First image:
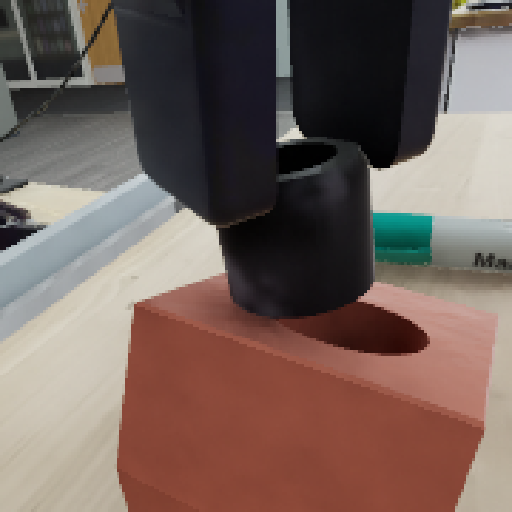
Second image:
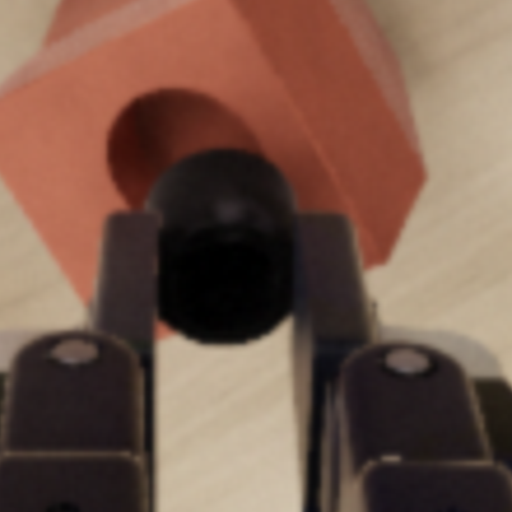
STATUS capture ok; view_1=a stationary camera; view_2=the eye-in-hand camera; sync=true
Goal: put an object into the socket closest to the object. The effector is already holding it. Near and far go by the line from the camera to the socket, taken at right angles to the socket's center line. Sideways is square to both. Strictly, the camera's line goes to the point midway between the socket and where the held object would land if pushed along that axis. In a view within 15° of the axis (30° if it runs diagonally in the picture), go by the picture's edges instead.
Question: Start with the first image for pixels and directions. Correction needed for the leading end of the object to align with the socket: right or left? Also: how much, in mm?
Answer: Right, 7.4 mm
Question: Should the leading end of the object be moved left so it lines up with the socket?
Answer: No
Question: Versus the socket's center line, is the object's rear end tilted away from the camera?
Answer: No
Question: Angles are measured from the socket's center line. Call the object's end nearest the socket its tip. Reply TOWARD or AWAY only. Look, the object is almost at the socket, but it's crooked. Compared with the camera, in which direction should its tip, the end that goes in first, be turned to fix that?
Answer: TOWARD
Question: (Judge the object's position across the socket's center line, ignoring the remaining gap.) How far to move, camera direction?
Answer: 2.2 mm away from the camera.
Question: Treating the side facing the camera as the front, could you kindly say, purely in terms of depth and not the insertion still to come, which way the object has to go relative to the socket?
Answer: Toward the back
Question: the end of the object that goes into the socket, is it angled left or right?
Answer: right
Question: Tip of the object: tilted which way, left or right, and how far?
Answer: 16.5° to the right
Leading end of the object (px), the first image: [300, 279]
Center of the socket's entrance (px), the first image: [345, 319]
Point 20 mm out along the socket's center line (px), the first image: [380, 179]
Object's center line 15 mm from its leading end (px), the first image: [287, 174]
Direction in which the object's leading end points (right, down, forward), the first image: [0.18, 0.85, 0.49]
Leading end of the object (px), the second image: [220, 214]
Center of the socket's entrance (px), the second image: [185, 166]
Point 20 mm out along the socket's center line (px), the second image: [127, 239]
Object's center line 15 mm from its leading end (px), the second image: [225, 277]
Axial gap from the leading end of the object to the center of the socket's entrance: 5.0 mm
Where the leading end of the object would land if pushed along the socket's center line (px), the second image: [233, 197]
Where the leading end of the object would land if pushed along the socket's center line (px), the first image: [293, 312]
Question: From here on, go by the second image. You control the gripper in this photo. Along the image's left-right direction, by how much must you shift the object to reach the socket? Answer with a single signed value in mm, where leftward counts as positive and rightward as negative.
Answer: +7.7 mm
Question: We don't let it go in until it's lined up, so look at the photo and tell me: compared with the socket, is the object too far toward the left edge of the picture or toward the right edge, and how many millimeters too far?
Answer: Toward the right edge, 7.7 mm
